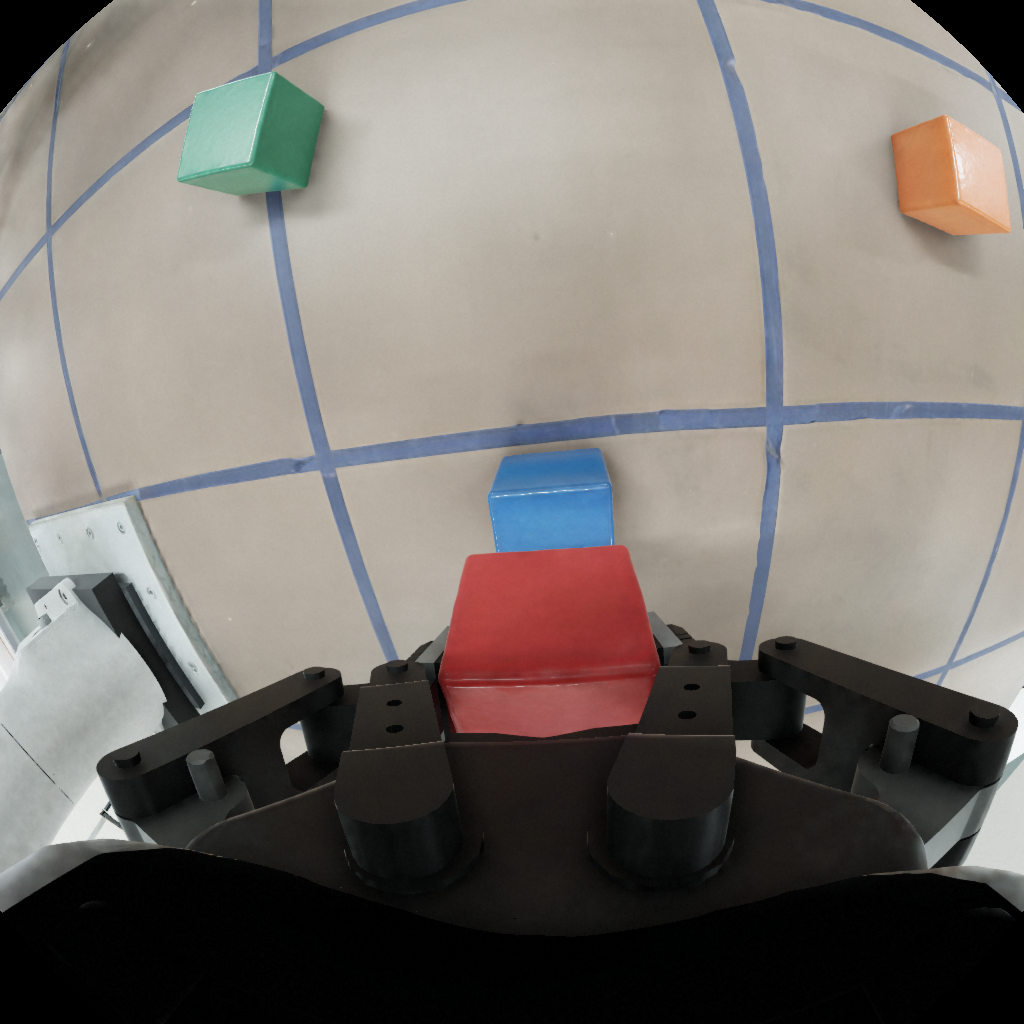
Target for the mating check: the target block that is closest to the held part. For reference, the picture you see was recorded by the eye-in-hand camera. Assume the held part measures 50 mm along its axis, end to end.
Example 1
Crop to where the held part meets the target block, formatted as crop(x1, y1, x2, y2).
crop(390, 390, 800, 800)
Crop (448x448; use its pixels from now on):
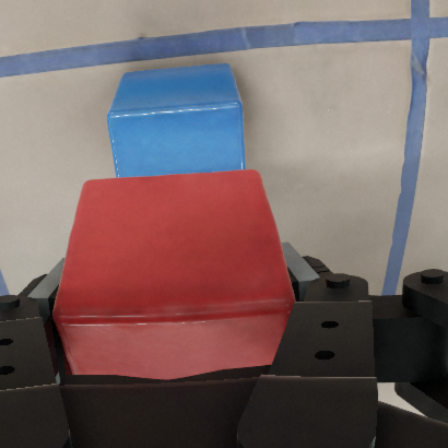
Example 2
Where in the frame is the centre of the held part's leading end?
(175, 237)
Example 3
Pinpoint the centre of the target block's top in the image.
(179, 171)
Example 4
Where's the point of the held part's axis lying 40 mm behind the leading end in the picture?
(177, 346)
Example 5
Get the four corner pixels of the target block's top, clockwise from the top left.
(104, 116), (241, 104), (246, 220), (124, 228)
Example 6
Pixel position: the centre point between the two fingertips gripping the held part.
(177, 290)
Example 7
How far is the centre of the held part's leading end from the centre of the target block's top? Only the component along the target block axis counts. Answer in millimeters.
41.4 mm
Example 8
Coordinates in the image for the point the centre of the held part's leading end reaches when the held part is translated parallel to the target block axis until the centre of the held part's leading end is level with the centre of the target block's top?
(178, 170)
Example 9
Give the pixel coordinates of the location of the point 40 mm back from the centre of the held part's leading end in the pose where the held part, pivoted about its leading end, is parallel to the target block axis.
(170, 338)
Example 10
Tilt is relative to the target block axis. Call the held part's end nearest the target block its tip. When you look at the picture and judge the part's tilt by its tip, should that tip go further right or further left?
The tip should go further right.
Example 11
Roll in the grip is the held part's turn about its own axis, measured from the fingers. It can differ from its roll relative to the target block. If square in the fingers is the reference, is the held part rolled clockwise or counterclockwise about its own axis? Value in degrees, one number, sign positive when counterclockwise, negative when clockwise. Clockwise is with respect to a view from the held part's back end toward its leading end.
-1
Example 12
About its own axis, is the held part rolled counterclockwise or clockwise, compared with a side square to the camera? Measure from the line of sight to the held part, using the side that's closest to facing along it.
counterclockwise
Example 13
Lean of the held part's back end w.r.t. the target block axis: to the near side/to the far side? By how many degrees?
far side, 4°
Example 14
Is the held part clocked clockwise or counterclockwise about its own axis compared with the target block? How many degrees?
clockwise, 2°
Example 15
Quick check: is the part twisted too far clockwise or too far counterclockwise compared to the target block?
clockwise
